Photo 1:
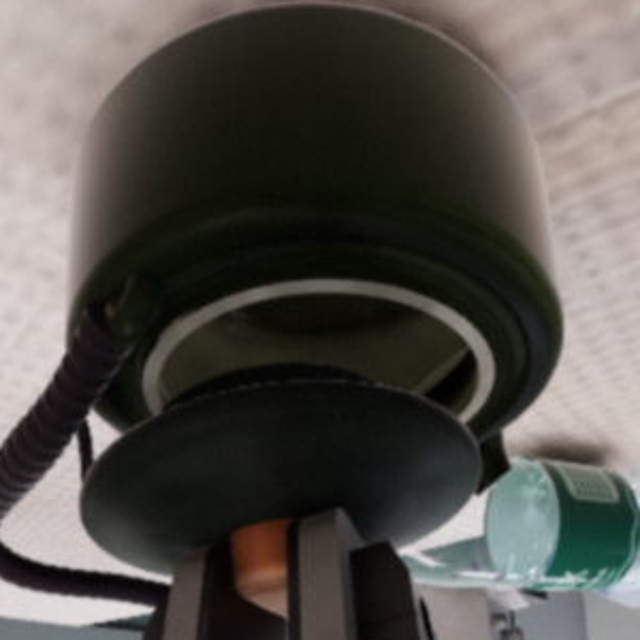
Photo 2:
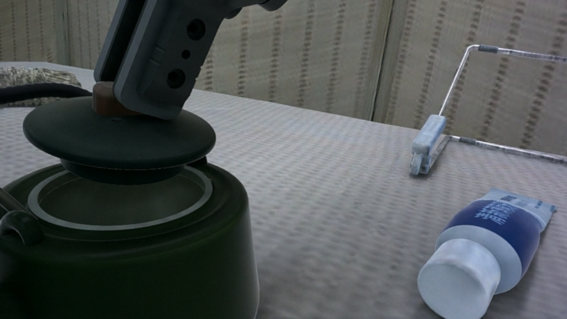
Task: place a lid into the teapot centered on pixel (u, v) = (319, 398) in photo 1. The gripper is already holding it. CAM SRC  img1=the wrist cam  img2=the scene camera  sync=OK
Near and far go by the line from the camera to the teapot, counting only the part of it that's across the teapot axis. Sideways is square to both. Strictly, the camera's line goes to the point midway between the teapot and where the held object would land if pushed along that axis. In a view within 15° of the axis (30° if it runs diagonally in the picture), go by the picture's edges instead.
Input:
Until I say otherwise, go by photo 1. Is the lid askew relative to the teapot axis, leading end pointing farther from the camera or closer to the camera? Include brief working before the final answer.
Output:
Leading end at (274, 443)
10 mm back along its center line: (281, 498)
If it were straight, that would be at (275, 501)
The difference has a component of 2.0 px closer to the camera
At about 2.24 px/mm, that's 2.0 / 2.24 = 0.9 mm
Its rear end leans asin(0.9 / 10) = 5° that way, so its leading end points farther from the camera
Answer: Farther
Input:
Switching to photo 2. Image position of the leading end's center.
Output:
(126, 157)
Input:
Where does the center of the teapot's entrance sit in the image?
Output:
(127, 187)
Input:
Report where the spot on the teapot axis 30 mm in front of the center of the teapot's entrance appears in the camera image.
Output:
(123, 103)
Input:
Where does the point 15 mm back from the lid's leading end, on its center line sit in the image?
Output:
(128, 118)
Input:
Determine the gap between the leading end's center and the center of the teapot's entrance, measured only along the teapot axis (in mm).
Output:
8.4 mm
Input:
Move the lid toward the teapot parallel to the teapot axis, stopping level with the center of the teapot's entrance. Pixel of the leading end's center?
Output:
(127, 179)
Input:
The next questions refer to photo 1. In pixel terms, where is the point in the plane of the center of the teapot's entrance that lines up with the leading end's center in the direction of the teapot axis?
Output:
(274, 399)
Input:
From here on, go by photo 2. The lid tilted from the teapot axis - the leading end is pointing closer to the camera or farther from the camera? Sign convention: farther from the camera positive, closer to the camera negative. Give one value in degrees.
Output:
6
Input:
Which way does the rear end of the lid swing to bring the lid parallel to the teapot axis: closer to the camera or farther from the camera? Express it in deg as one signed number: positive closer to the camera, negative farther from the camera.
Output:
-6
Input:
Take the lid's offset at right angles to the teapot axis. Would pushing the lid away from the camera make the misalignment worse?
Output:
Yes
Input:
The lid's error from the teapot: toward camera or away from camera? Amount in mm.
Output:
Away from camera, 7.7 mm.
